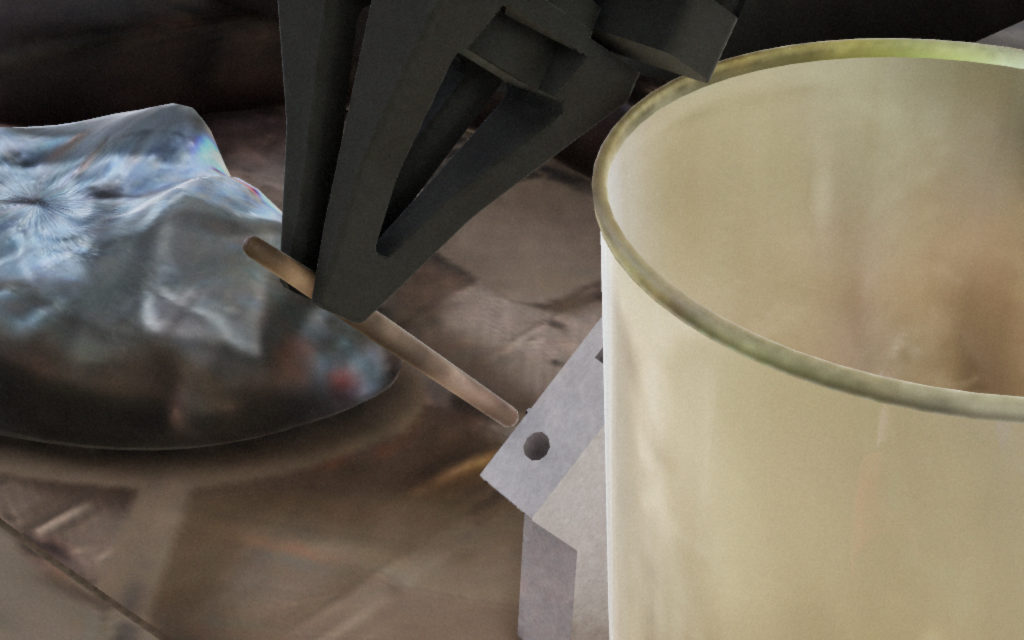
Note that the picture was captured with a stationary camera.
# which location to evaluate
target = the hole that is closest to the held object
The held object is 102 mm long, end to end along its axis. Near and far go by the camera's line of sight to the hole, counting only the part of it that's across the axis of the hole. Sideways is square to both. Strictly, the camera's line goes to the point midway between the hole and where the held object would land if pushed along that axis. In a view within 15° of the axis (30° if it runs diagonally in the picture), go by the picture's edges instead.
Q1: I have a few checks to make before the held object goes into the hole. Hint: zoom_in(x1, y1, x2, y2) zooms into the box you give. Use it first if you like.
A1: zoom_in(430, 350, 590, 510)
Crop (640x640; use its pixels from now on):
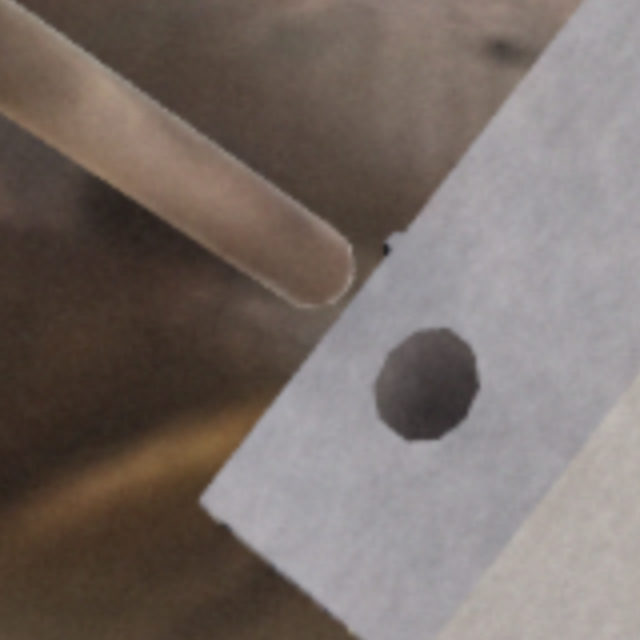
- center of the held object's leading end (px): [333, 280]
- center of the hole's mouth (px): [426, 385]
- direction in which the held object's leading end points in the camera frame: [0.52, 0.37, 0.77]
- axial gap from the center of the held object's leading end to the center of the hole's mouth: 12.2 mm
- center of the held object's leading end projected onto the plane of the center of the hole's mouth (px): [439, 355]
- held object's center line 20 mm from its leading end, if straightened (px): [153, 150]
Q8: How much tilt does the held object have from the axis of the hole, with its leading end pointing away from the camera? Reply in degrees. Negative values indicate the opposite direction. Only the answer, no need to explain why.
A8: -0.5
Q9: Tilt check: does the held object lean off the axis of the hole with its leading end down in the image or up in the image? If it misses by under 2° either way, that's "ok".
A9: ok
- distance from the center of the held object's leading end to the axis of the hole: 1.9 mm
